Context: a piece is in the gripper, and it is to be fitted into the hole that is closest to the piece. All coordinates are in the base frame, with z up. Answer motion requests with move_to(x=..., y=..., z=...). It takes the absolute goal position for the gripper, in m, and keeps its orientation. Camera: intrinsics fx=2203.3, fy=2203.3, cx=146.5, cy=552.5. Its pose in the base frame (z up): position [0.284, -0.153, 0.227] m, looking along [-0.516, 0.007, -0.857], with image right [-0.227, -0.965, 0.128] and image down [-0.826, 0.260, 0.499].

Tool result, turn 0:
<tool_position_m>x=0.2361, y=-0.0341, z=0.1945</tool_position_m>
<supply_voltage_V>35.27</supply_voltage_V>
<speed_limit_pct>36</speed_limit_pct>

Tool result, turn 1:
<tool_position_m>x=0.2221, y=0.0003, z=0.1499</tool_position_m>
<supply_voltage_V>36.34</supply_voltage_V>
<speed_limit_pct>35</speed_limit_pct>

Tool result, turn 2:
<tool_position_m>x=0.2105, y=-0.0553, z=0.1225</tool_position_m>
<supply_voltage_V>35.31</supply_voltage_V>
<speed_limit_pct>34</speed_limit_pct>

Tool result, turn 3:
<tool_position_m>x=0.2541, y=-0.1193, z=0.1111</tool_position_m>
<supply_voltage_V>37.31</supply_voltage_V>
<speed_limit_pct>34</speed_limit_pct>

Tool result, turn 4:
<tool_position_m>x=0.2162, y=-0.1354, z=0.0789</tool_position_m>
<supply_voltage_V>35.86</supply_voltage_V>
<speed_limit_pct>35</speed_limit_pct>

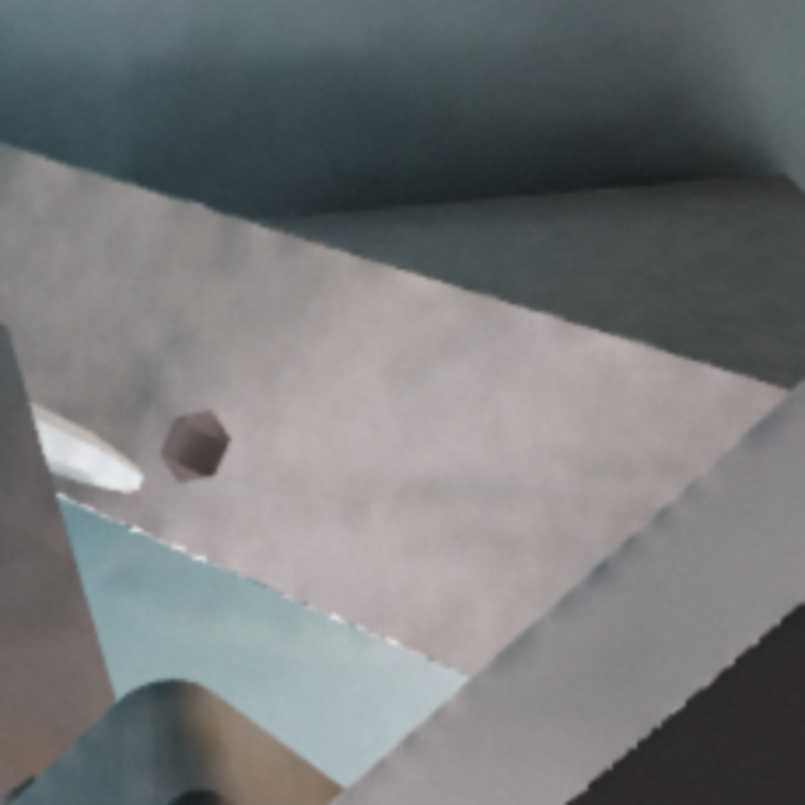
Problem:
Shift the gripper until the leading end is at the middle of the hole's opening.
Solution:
move_to(x=0.2153, y=-0.1415, z=0.0744)
